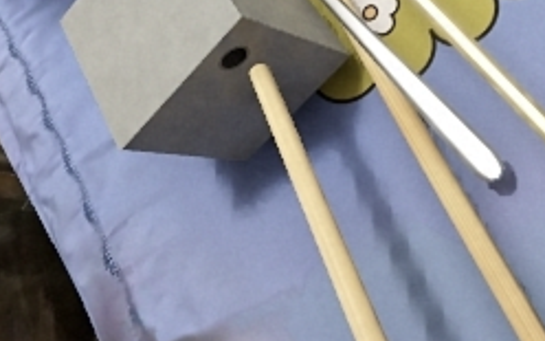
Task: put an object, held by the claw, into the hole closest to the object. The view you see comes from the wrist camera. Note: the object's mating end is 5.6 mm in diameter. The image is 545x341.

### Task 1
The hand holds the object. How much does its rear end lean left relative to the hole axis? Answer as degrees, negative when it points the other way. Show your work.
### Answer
Leading end at (257, 68)
50 mm back along its center line: (332, 246)
If it were straight, that would be at (362, 230)
The difference has a component of 33.9 px left
At about 4.57 px/mm, that's 33.9 / 4.57 = 7.4 mm
Its rear end leans asin(7.4 / 50) = 9° that way, so its leading end points right
Answer: 9
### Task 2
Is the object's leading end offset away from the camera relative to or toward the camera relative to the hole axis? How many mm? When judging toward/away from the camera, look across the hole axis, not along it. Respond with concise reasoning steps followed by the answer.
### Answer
Leading end at (257, 68), hole at (234, 58)
Gap along the axis ≈ 3.0 mm
Pushed straight in, it lands at (252, 60)
Its miss has a component of 11.2 px away from the camera
Scale that way ≈ 2.12 px/mm
Offset = 11.2 / 2.12 = 5.3 mm
Answer: away, 5.3 mm
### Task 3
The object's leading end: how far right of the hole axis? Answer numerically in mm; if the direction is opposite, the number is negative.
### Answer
3.7
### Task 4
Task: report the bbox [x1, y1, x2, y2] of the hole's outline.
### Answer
[221, 48, 246, 68]
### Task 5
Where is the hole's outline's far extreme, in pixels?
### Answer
(238, 64)
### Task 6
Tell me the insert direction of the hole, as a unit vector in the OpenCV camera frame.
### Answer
[-0.50, -0.70, 0.51]
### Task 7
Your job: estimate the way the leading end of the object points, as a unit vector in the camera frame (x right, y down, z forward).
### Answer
[-0.37, -0.76, 0.53]
